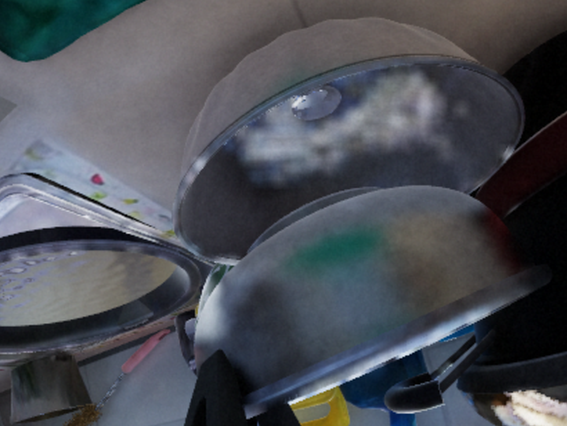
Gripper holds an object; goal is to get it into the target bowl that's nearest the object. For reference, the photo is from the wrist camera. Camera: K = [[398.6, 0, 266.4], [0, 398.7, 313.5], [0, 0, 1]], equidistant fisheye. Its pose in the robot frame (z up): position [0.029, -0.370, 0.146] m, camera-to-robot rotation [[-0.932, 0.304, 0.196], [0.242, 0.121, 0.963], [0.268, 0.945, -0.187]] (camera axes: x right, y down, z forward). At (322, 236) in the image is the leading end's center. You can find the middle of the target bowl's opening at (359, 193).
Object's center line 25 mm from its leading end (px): (344, 283)
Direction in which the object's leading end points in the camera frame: [-0.36, -0.90, 0.24]
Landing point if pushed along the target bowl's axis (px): (310, 202)

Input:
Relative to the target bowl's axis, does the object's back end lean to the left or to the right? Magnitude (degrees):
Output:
Right, 7°

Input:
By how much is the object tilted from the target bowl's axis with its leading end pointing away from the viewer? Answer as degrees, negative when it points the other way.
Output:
+1

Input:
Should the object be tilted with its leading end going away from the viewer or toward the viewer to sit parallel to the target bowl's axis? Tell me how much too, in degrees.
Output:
Toward, 1°

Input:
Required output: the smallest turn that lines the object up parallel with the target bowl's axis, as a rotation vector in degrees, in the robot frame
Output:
[-2, 6, 0]

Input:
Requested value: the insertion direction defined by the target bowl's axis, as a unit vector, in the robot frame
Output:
[0.00, 0.00, -1.00]

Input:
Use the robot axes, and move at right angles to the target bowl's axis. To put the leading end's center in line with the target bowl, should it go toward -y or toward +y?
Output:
+y

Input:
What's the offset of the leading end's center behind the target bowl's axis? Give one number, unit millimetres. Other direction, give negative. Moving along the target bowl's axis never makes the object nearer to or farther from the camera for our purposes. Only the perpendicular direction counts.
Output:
-10

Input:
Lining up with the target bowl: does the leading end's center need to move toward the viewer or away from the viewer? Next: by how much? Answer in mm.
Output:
Away, 10 mm

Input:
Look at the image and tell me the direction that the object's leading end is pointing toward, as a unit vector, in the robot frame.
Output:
[0.11, 0.03, -0.99]
